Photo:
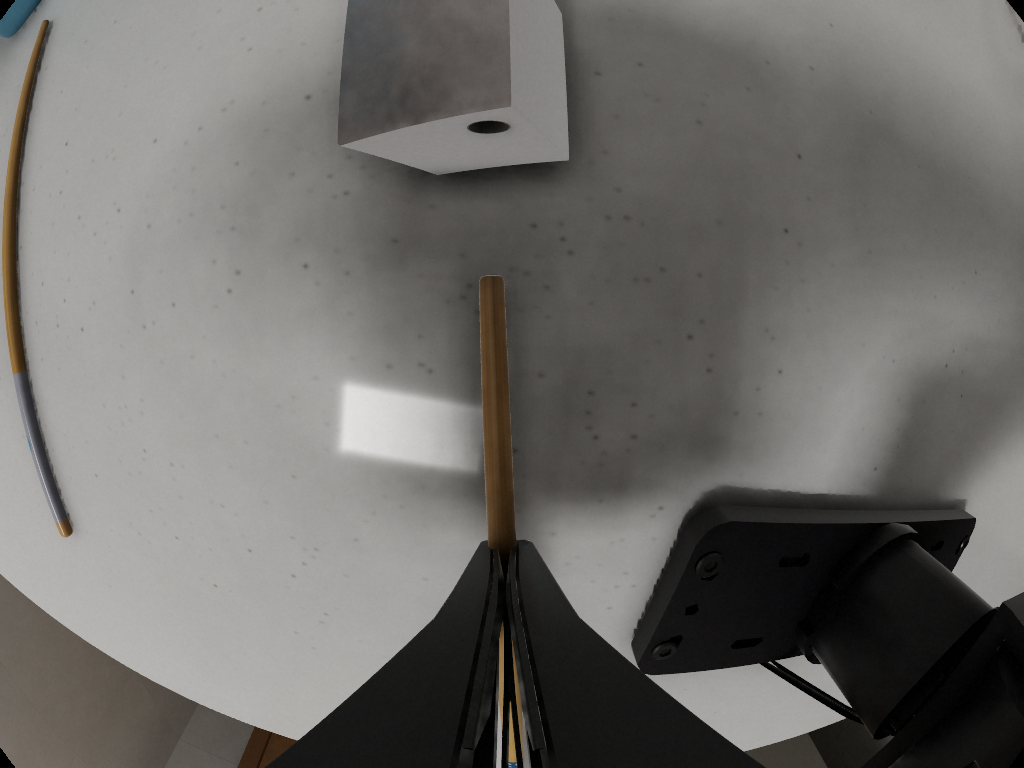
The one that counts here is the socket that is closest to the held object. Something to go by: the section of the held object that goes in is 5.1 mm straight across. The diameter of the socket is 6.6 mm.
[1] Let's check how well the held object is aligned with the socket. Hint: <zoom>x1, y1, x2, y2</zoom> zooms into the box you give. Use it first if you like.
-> <zoom>260, 60, 640, 440</zoom>
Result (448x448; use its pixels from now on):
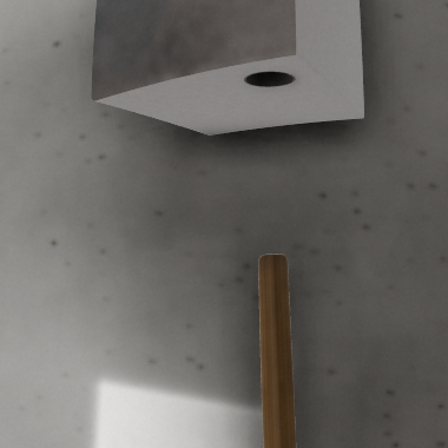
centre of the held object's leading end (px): x=272, y=254
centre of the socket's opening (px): x=269, y=79
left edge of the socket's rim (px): x=245, y=80
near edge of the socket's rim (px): x=269, y=71
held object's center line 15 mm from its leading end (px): x=276, y=355
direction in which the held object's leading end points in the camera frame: [-0.02, -0.95, -0.30]
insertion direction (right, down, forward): [-0.02, -0.97, -0.26]
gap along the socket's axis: 25.3 mm
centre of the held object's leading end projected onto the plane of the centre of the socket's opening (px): x=269, y=83

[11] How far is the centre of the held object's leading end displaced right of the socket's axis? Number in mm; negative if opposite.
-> 0.0

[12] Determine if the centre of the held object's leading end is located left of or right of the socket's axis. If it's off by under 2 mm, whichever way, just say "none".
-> none

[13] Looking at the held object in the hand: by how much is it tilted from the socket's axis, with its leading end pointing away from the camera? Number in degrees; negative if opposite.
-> -2

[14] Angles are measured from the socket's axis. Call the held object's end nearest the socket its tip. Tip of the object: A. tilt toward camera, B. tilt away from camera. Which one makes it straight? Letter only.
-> B

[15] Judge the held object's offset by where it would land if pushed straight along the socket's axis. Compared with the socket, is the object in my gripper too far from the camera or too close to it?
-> It's too far from the camera.

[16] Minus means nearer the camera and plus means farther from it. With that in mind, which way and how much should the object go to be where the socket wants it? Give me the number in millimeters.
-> -2.1 mm
